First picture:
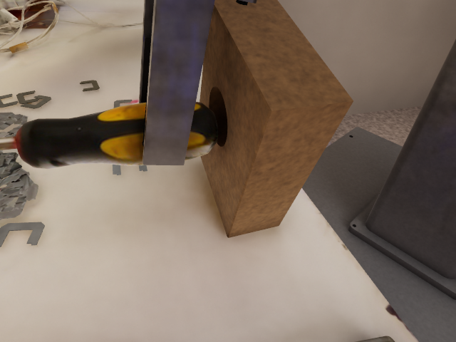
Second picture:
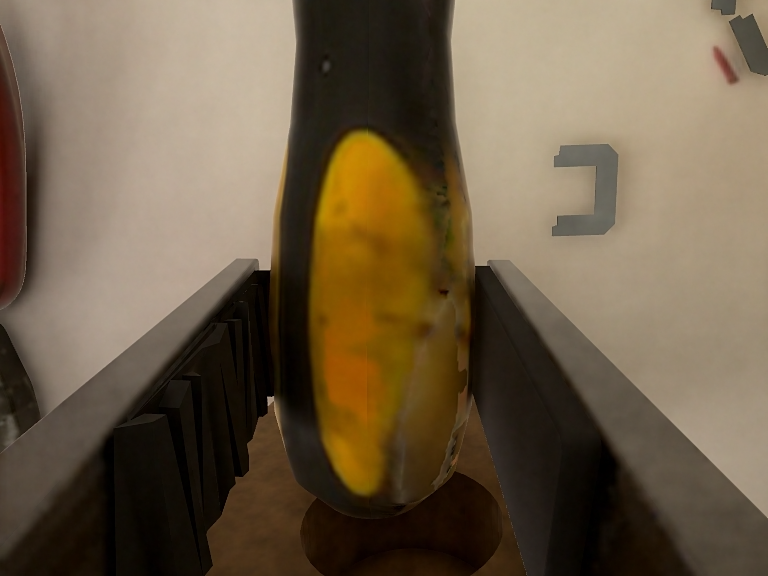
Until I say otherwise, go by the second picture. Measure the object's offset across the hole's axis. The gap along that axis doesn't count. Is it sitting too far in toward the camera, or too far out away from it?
Too far out away from it
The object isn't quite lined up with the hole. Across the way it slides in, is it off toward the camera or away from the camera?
away
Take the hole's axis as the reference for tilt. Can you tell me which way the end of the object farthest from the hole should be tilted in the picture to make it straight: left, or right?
Left
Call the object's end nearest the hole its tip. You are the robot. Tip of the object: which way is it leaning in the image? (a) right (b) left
b
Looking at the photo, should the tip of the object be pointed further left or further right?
It should be pointed further right.
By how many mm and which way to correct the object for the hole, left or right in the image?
4.7 mm right
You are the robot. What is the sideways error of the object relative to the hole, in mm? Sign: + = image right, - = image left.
-4.7 mm
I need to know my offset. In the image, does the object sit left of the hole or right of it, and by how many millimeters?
Left of it, 4.7 mm
